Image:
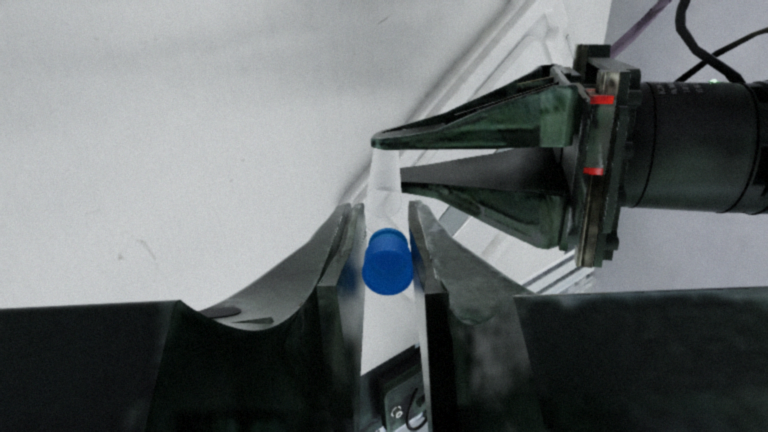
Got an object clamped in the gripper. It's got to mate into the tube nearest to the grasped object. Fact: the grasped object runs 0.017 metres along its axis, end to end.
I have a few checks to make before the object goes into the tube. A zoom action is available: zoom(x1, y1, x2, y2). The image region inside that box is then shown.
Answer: zoom(330, 150, 470, 290)
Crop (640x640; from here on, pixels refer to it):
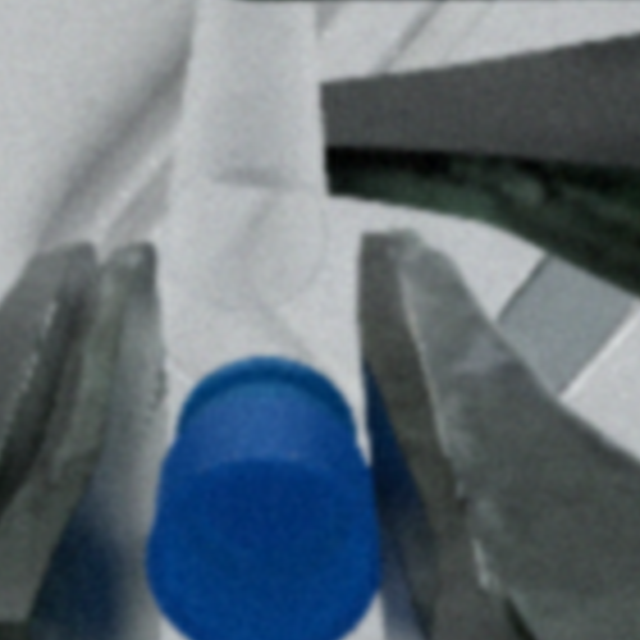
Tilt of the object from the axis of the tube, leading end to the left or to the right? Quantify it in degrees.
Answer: 0°
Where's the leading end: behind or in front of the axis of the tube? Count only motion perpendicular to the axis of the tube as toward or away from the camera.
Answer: Behind
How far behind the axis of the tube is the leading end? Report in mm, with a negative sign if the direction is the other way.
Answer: +2
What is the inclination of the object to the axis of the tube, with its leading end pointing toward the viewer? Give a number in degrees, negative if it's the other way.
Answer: +2
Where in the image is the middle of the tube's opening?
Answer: (246, 237)
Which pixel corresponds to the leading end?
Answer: (266, 428)
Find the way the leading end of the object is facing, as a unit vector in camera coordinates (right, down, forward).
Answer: [0.01, -0.39, 0.92]
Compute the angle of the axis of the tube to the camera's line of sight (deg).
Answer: 20
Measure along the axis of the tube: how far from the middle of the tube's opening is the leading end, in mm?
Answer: 29 mm
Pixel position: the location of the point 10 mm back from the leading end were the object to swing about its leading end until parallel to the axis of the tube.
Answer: (265, 501)
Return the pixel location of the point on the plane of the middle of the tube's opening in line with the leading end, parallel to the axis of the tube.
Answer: (268, 263)
